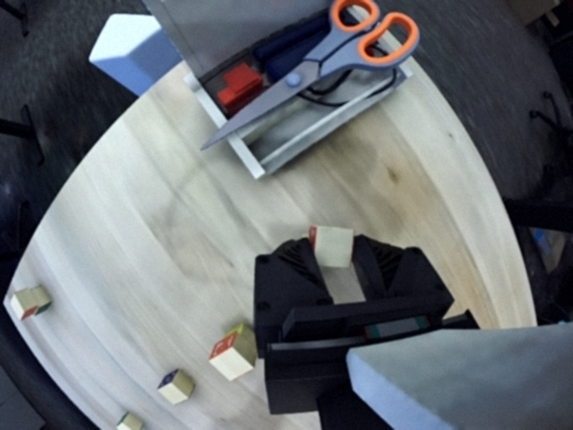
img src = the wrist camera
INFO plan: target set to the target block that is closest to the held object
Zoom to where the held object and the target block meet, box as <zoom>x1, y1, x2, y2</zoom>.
<zoom>270, 190, 370, 290</zoom>
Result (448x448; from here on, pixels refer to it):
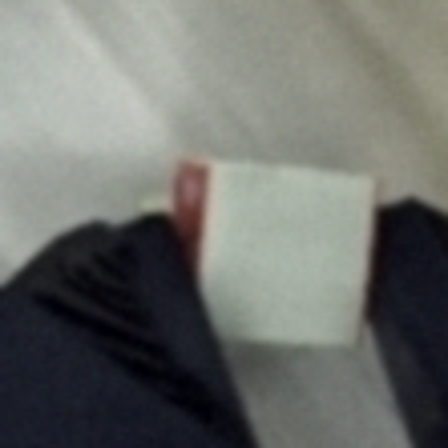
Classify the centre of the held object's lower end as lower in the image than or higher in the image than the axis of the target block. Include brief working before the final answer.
Leading end at (247, 240), target block at (235, 285)
Gap along the axis ≈ 2.6 mm
Pushed straight on, it lands at (244, 237)
Its miss has a component of 48.0 px up in the image
Scale that way ≈ 5.04 px/mm
Offset = 48.0 / 5.04 = 9.5 mm
=> Higher
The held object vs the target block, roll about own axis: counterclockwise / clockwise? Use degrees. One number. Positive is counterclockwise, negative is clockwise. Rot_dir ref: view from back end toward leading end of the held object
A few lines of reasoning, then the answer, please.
Across its leading end, its midline runs from (239, 314) to (254, 164)
Matched to the target block, that would run from (247, 314) to (246, 164)
So it's rolled about 6° clockwise
=> -6
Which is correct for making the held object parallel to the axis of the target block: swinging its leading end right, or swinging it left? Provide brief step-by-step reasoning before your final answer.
Leading end at (247, 240)
20 mm back along its center line: (273, 251)
If it were straight, that would be at (268, 260)
The difference has a component of 5.1 px right
At about 5.65 px/mm, that's 5.1 / 5.65 = 0.9 mm
Its back end leans asin(0.9 / 20) = 3° that way, so its leading end points left
=> Right
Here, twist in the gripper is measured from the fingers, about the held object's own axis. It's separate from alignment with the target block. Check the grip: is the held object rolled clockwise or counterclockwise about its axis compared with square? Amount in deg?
6° clockwise
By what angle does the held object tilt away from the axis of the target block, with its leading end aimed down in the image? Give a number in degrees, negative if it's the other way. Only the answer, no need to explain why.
4
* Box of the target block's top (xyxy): [157, 209, 313, 360]
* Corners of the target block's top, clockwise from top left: (157, 213), (313, 209), (310, 354), (157, 360)
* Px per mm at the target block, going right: 5.1
